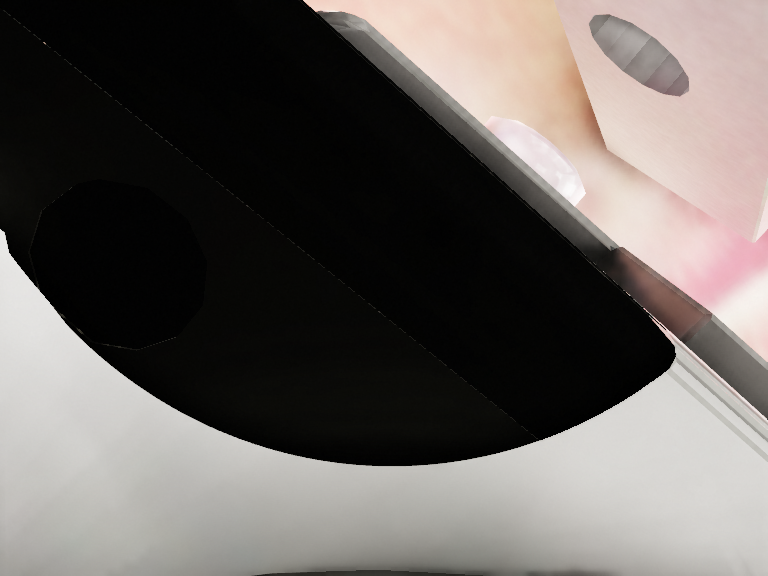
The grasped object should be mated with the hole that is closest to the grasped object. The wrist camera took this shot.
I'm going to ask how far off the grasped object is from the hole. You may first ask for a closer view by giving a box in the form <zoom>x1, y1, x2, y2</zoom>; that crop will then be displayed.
<zoom>368, 0, 768, 400</zoom>
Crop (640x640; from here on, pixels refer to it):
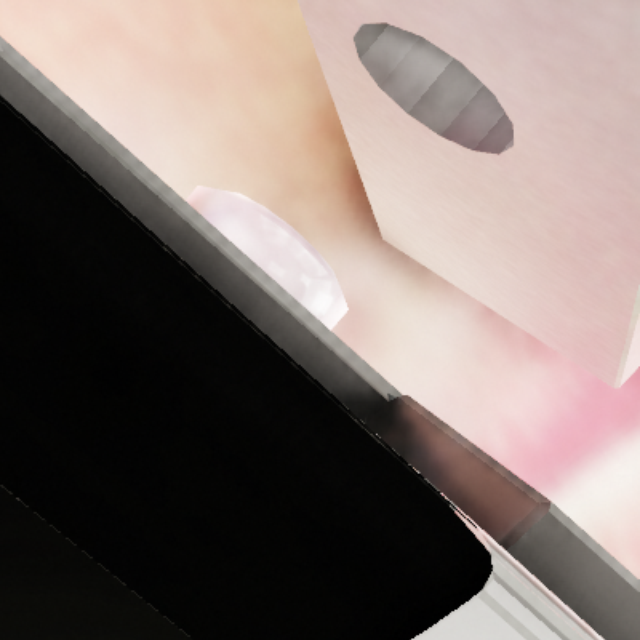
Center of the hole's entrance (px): [431, 90]
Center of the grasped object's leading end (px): [279, 239]
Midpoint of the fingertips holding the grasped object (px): [44, 485]
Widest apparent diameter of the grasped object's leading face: 189 px
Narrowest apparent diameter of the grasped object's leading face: 45 px
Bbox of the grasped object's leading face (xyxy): [205, 175, 356, 301]
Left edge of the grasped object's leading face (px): [204, 178]
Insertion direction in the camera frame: [0.63, -0.76, -0.15]
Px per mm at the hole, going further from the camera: 3.2
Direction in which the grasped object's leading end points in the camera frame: [0.64, -0.76, -0.09]
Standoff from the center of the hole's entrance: 25.9 mm
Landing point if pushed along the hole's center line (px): [444, 41]
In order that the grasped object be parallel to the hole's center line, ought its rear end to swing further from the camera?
Yes
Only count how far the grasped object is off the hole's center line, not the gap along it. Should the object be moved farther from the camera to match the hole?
Yes
